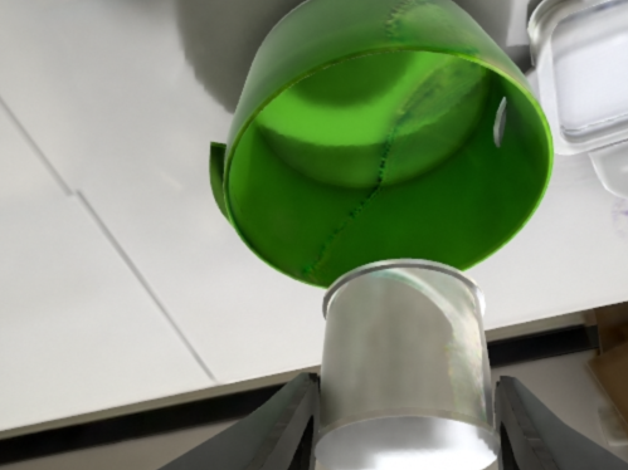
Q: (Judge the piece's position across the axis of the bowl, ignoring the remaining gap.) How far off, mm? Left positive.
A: 3.2 mm

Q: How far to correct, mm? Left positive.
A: -3.2 mm

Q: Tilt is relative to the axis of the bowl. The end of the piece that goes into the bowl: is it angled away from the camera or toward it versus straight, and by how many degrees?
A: Toward the camera, 3°

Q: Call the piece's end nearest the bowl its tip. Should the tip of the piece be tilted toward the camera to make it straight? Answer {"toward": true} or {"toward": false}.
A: {"toward": false}

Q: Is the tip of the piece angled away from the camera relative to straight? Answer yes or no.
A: no

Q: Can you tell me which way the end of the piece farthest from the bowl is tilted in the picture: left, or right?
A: Left

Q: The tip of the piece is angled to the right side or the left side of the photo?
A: It is angled to the right side.

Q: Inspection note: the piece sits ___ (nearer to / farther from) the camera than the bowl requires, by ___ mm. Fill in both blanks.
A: Farther from, 23.3 mm

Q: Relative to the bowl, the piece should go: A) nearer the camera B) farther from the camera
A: A

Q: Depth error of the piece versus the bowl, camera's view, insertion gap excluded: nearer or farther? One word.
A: farther
